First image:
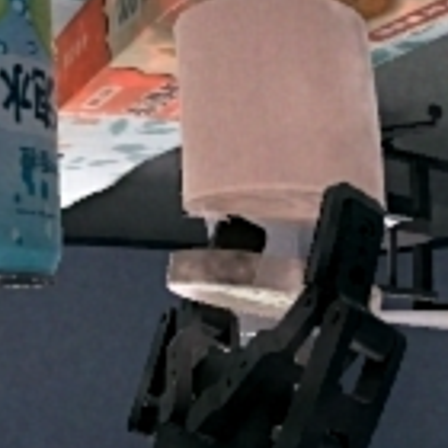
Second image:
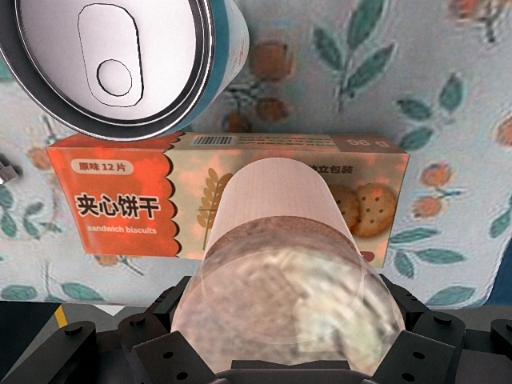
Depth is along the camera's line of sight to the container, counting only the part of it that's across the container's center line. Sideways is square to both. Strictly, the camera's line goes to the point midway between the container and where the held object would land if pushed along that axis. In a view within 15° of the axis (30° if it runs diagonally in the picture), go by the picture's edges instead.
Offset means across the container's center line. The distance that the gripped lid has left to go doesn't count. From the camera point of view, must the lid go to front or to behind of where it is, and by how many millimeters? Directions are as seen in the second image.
To behind, 4 mm
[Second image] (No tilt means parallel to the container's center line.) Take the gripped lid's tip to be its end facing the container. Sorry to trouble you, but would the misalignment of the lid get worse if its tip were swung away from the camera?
Yes
